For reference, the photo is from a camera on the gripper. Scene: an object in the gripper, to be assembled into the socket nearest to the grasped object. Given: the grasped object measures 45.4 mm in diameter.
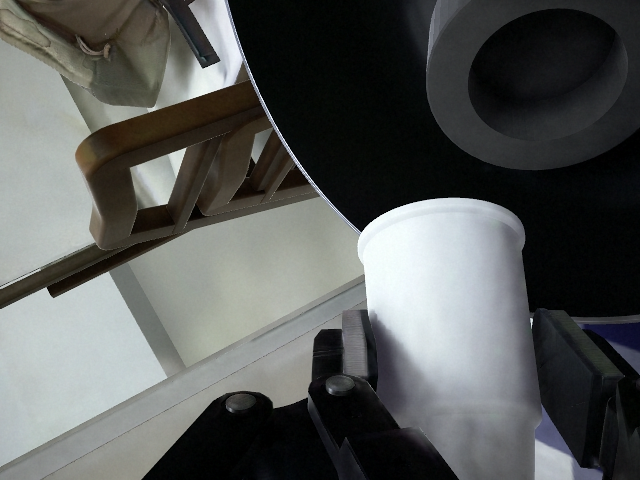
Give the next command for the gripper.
Tilt the object's rear end 5 degrees to the left and 15 degrees nearer to the camera, pivoting on its leading end. Move the object 3.34 cm to the right and 0.24 cm nearer to the camera. Then push it straight in.

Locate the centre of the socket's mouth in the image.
(545, 80)

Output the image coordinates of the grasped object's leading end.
(439, 242)

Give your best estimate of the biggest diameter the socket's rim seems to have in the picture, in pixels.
163

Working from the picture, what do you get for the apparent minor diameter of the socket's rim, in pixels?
128

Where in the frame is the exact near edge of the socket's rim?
(546, 9)

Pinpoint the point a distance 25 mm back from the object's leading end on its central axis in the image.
(448, 326)

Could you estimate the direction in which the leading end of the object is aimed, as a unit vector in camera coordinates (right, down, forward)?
[0.00, -0.87, 0.50]

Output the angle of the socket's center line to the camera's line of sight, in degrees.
33

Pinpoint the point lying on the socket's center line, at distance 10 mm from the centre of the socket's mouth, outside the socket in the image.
(547, 97)

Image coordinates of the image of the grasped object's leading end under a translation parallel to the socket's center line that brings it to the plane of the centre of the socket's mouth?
(445, 97)

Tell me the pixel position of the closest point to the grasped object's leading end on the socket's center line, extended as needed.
(568, 229)
